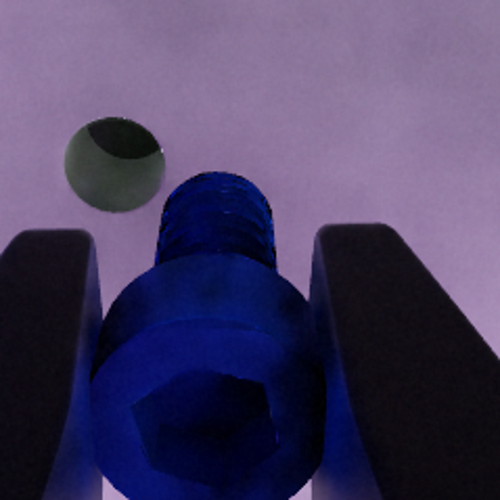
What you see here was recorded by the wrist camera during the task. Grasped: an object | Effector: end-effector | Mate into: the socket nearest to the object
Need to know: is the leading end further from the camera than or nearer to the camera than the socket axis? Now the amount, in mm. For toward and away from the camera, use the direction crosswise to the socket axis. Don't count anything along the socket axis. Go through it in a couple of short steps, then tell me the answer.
Leading end at (216, 221), socket at (114, 165)
Gap along the axis ≈ 17.1 mm
Pushed straight in, it lands at (221, 145)
Its miss has a component of 40.5 px nearer to the camera
Scale that way ≈ 10.5 px/mm
Offset = 40.5 / 10.5 = 3.9 mm
Final answer: 3.9 mm nearer
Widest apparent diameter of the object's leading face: 112 px
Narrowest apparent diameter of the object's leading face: 102 px
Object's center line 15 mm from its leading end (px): (209, 315)
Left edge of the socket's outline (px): (64, 156)
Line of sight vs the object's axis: 23°
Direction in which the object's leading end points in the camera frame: [0.12, -0.44, 0.89]
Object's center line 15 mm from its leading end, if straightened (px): (211, 318)
